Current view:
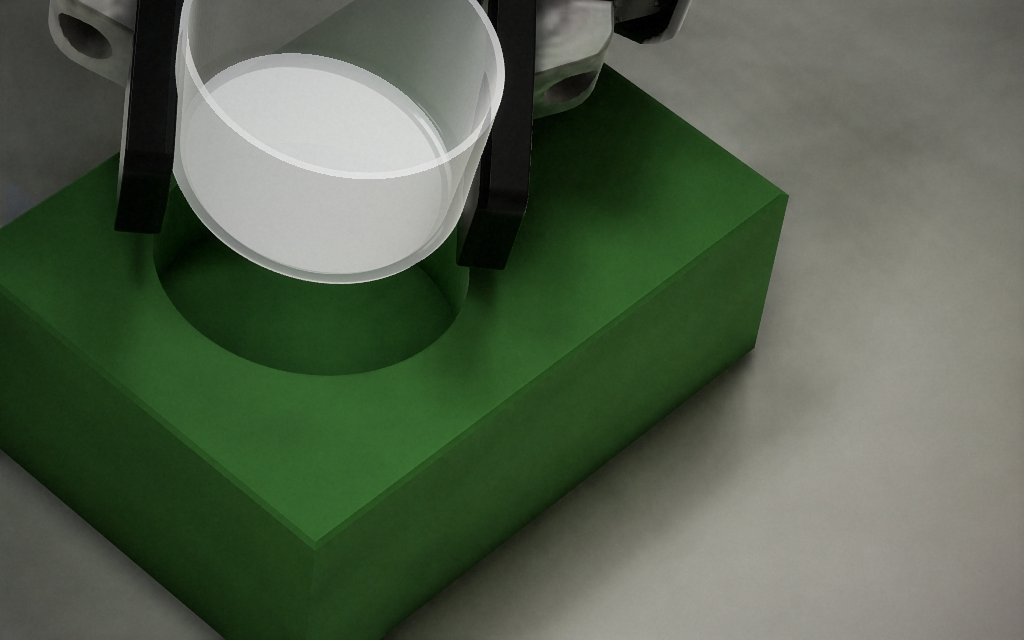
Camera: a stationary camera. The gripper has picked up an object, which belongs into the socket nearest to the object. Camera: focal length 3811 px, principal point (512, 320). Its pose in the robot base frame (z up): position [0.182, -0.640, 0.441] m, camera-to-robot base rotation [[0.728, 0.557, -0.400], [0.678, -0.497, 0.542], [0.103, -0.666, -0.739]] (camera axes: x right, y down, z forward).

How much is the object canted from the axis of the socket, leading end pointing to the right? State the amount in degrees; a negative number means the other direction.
-5
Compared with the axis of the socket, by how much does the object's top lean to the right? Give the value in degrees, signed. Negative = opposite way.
5
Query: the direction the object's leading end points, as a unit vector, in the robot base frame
[-0.12, 0.01, -0.99]
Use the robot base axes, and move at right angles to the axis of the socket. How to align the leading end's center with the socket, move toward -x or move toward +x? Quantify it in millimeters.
5.0 mm +x
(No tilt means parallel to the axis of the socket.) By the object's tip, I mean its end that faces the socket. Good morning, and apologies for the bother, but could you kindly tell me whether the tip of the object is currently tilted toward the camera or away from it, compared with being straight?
Away
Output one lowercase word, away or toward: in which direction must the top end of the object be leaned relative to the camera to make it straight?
away
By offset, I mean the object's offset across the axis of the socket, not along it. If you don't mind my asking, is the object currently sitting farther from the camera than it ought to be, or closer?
farther
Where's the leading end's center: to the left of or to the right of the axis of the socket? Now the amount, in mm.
0.6 mm left
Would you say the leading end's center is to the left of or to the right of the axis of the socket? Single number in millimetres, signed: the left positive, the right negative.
0.6
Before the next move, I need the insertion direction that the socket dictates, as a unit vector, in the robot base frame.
[0.00, 0.00, -1.00]
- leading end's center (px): (314, 170)
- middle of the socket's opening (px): (310, 255)
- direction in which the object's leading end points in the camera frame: [-0.18, 0.59, 0.79]
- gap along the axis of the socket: 10.6 mm
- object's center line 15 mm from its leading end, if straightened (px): (321, 96)
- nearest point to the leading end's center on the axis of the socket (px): (315, 205)
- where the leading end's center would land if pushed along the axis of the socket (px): (310, 220)
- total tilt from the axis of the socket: 7 degrees
